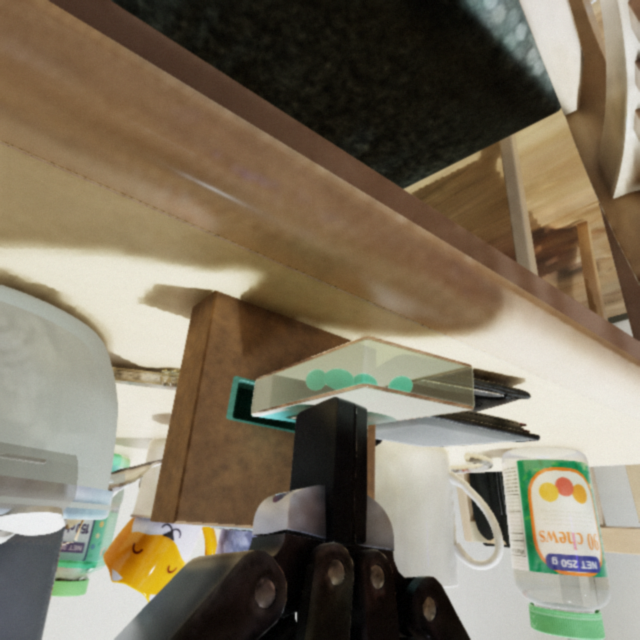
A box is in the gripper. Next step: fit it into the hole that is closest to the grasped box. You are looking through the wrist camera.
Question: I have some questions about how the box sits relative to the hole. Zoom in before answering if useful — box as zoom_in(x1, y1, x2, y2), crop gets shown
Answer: zoom_in(120, 230, 500, 610)
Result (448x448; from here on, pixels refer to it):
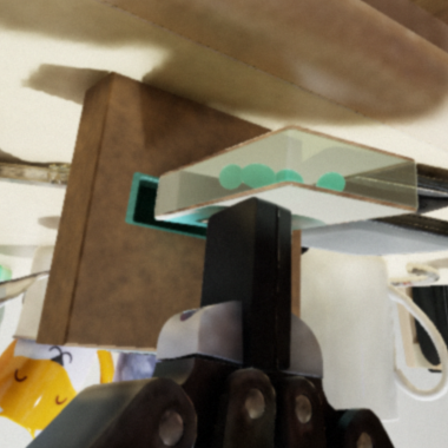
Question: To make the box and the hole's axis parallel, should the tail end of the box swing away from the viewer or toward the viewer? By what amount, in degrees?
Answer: away, 5.7°
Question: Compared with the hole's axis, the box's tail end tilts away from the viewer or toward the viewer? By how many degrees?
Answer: toward, 5.7°
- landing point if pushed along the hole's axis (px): (203, 208)
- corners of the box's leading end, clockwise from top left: (157, 174), (264, 194), (262, 235), (152, 219)
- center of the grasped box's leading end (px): (212, 206)
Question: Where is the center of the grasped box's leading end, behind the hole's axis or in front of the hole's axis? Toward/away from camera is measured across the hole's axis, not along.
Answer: behind
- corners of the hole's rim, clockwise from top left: (139, 175), (243, 202), (241, 243), (132, 221)
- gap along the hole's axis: 5.4 mm
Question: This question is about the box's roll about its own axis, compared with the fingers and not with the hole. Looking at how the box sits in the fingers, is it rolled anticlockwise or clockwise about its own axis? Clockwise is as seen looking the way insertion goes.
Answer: anticlockwise
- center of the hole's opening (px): (192, 211)
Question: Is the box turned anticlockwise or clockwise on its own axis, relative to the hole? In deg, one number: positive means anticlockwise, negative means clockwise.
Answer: +2.2
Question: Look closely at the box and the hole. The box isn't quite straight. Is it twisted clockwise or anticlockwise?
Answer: anticlockwise
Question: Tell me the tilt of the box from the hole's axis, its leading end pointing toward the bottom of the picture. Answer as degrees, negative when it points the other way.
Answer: -0.2
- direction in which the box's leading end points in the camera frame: [-0.54, 0.28, 0.79]
